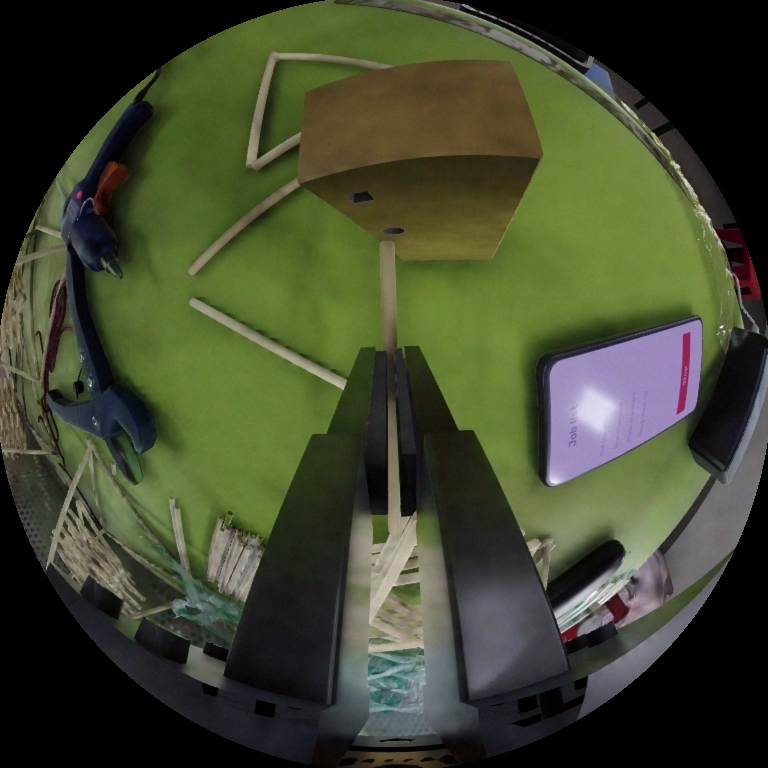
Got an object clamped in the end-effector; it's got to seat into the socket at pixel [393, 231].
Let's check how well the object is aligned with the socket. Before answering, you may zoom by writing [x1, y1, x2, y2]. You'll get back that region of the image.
[310, 190, 490, 370]
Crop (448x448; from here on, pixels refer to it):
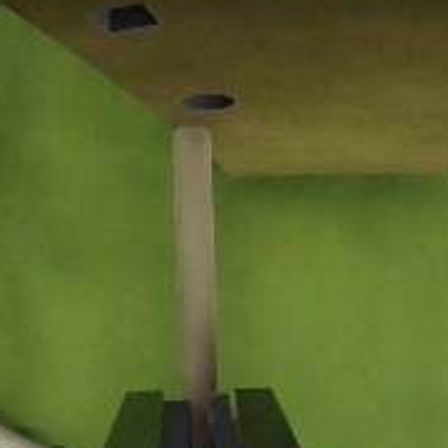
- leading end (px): (191, 129)
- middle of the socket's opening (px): (206, 102)
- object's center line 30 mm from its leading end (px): (199, 386)
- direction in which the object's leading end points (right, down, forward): [-0.03, -0.97, -0.23]
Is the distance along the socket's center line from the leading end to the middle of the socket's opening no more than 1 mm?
yes
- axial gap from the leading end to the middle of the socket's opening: 0.2 mm
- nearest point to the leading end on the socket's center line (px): (207, 104)
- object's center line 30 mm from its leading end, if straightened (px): (200, 385)
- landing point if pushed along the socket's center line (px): (191, 127)
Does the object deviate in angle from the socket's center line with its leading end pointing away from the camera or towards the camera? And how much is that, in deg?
away, 1°
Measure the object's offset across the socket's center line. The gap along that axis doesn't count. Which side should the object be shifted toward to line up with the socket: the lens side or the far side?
the lens side
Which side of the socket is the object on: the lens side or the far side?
the far side
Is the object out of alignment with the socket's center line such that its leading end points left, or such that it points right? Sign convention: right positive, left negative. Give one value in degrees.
0
